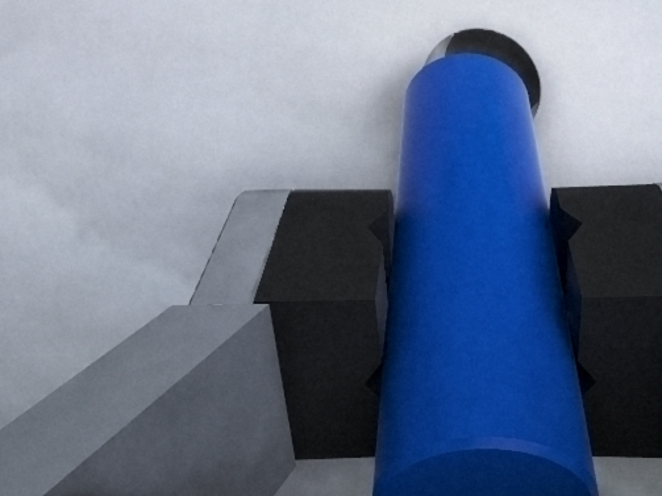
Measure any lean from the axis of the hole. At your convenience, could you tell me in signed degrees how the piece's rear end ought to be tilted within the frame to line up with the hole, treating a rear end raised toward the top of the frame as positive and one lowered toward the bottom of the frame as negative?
+20°
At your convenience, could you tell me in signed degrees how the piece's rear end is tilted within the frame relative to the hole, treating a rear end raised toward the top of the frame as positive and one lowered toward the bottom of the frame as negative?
-20°
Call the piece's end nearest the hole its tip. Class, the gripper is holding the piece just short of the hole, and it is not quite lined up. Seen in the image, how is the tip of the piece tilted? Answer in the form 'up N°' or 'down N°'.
up 20°
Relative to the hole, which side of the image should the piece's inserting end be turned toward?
Right
